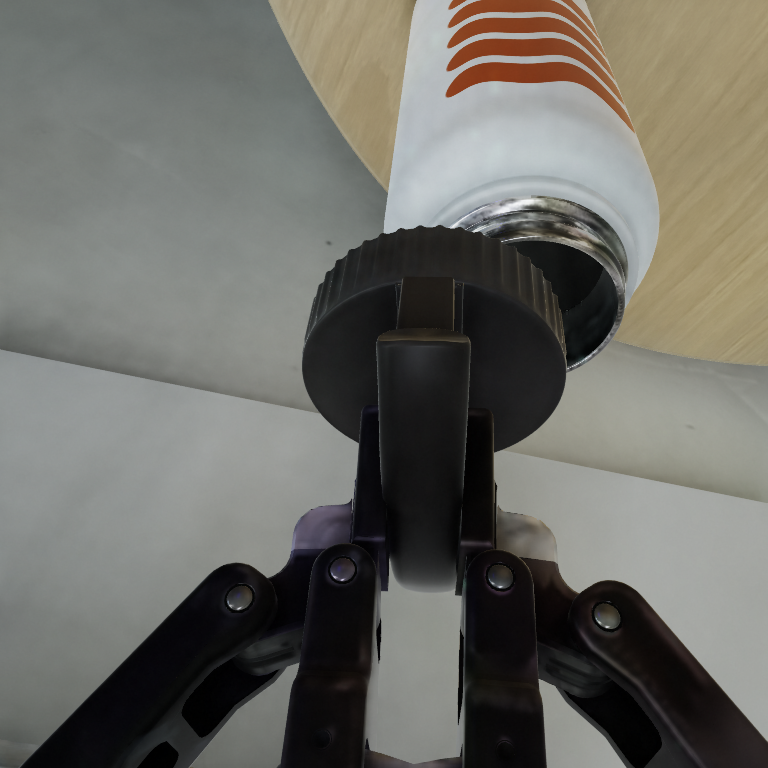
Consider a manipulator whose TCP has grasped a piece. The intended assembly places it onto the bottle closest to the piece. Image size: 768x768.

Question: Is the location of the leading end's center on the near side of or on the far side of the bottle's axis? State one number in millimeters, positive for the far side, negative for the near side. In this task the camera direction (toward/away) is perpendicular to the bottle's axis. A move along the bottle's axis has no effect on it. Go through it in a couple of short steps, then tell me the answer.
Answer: Leading end at (434, 330), bottle at (524, 317)
Gap along the axis ≈ 14.6 mm
Pushed straight on, it lands at (435, 296)
Its miss has a component of 25.3 px to the near side
Scale that way ≈ 2.59 px/mm
Offset = 25.3 / 2.59 = 9.8 mm
So: -9.8

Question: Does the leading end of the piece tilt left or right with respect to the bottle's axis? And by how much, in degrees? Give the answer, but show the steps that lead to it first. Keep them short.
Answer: Leading end at (434, 330)
50 mm back along its center line: (426, 478)
If it were straight, that would be at (428, 478)
The difference has a component of 1.6 px left
At about 4.39 px/mm, that's 1.6 / 4.39 = 0.4 mm
Its back end leans asin(0.4 / 50) = 0° that way
So: 0°
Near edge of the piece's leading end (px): (423, 223)
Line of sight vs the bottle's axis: 42°
